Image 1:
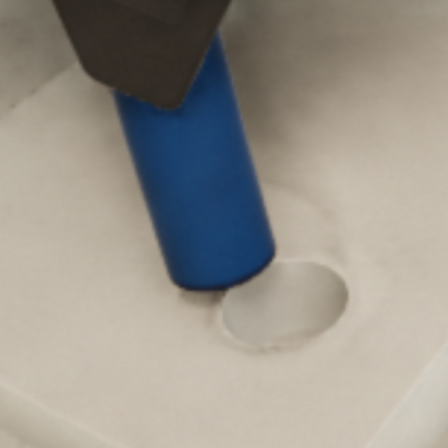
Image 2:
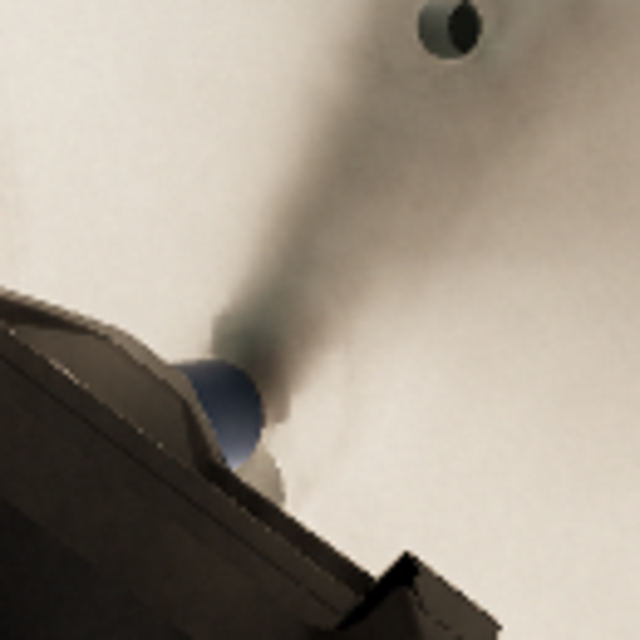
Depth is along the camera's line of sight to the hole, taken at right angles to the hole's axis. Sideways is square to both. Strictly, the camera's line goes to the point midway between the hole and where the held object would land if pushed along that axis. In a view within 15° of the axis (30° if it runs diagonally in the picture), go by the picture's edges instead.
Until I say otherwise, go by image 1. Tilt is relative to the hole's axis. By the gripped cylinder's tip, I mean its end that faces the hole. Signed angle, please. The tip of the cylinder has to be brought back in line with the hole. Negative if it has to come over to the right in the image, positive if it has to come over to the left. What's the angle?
2°
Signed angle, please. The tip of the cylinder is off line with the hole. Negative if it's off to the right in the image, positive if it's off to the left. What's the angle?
-2°
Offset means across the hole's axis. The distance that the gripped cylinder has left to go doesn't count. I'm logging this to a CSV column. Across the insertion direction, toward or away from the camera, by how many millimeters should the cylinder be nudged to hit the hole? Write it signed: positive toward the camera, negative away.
8.2
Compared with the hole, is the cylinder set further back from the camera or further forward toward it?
Further back
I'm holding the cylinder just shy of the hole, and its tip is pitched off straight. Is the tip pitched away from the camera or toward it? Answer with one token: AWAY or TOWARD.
TOWARD
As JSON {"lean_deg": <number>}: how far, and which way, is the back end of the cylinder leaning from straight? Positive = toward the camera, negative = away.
{"lean_deg": -9}
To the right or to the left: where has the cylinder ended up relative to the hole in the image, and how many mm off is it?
To the left, 6.8 mm
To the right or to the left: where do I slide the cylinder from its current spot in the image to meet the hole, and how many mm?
To the right, 6.8 mm
